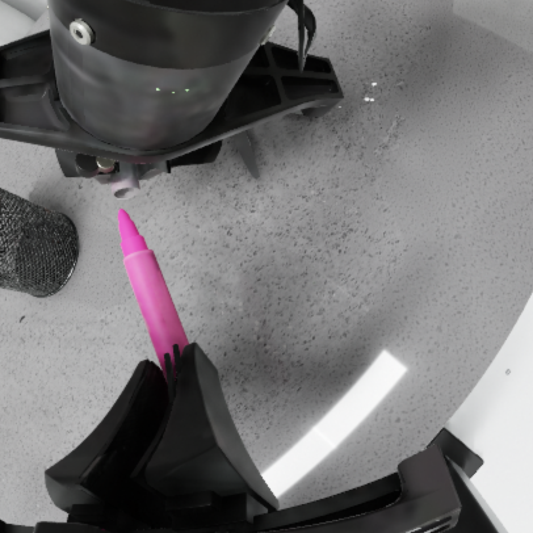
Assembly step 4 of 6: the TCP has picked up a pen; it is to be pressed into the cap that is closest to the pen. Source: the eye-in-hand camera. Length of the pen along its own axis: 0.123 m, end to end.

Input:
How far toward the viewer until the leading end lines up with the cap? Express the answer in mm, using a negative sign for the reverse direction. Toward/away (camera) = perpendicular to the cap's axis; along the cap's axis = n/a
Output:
-11.5
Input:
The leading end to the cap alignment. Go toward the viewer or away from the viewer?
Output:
Away
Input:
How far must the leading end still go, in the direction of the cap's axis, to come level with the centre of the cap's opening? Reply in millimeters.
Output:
13.3 mm
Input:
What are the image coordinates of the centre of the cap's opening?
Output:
(126, 193)
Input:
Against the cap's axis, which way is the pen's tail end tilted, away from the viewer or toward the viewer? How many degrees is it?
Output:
Toward, 1 deg
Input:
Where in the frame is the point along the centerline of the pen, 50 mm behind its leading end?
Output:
(156, 306)
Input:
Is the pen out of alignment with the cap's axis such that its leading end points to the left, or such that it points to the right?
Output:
Left
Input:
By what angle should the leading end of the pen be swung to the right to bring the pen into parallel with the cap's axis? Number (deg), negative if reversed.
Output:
11
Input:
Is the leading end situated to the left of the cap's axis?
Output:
Yes
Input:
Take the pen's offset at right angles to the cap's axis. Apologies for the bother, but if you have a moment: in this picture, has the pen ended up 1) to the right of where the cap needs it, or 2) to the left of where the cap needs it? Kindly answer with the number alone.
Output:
2
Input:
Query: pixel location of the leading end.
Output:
(120, 209)
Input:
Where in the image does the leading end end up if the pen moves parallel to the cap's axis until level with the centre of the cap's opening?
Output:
(117, 184)
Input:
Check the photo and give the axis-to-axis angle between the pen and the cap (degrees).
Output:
11 deg
